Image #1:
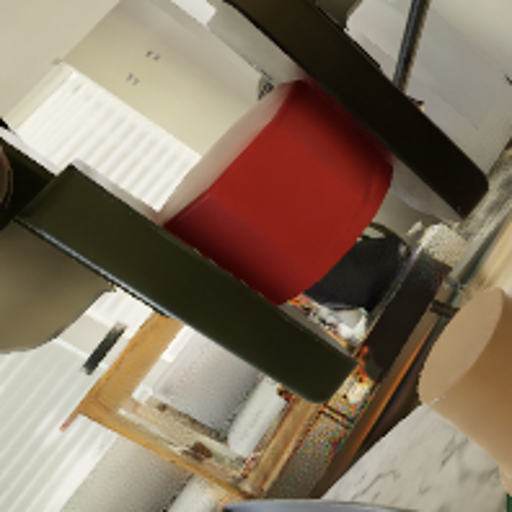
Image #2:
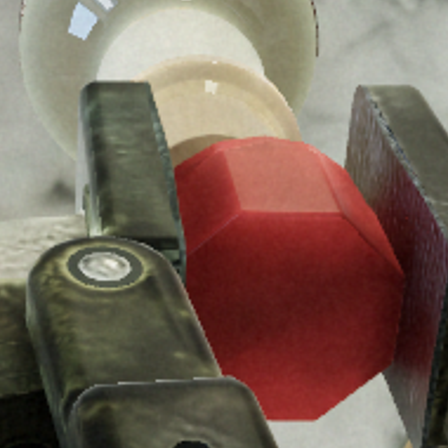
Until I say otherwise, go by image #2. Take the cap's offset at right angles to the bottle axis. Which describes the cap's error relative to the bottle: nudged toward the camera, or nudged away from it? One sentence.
It's nudged toward the camera.
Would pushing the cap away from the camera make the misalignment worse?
No
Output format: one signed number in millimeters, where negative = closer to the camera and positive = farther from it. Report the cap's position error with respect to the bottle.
-3
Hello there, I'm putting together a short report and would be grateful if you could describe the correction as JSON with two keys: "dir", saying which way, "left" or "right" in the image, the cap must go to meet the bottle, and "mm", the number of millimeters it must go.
{"dir": "left", "mm": 3}
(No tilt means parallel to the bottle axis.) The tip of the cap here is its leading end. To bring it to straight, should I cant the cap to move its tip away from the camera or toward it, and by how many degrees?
Tip away from the camera, 12°
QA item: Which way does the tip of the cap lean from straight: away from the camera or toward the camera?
The tip leans 12° toward the camera.
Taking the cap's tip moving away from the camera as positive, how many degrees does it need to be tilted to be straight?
12°
